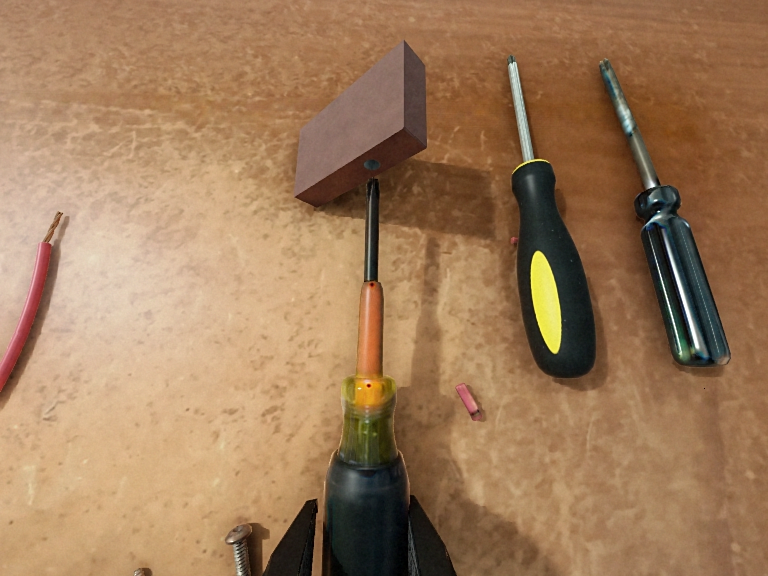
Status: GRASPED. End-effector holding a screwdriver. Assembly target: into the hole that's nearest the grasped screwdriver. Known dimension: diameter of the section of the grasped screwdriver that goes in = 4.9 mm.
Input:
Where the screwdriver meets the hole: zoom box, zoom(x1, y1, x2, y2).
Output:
zoom(290, 140, 420, 270)
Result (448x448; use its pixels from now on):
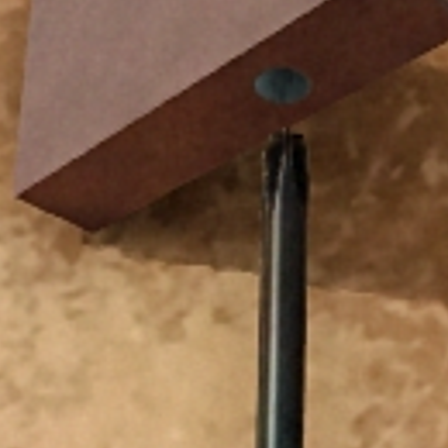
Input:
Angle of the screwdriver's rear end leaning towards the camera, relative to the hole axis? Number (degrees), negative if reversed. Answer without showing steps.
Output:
-6
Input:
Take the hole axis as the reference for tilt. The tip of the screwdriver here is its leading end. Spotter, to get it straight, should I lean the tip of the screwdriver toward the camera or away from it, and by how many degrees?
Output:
Away from the camera, 6°
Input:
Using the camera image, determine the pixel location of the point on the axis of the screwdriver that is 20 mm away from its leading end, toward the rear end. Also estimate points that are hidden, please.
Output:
(282, 320)
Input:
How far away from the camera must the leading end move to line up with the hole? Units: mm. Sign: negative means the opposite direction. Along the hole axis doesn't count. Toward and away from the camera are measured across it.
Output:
-2.2
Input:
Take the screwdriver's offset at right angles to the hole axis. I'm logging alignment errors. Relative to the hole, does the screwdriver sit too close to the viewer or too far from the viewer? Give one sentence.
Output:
It sits too far from the viewer.
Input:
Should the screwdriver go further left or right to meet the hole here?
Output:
left
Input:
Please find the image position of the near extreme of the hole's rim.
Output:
(282, 68)
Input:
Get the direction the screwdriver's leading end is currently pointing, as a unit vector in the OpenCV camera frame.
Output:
[0.02, -0.99, 0.15]
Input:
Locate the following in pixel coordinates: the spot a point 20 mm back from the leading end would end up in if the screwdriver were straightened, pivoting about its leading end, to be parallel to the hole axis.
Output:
(282, 312)
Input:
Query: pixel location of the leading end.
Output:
(287, 133)
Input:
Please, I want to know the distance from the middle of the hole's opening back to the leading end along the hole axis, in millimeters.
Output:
4.0
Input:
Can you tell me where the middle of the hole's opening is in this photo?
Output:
(282, 86)
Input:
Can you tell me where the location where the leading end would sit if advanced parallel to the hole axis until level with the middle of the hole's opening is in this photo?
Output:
(288, 99)
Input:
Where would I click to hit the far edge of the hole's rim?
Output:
(281, 102)
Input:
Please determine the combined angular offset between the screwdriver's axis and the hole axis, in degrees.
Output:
6
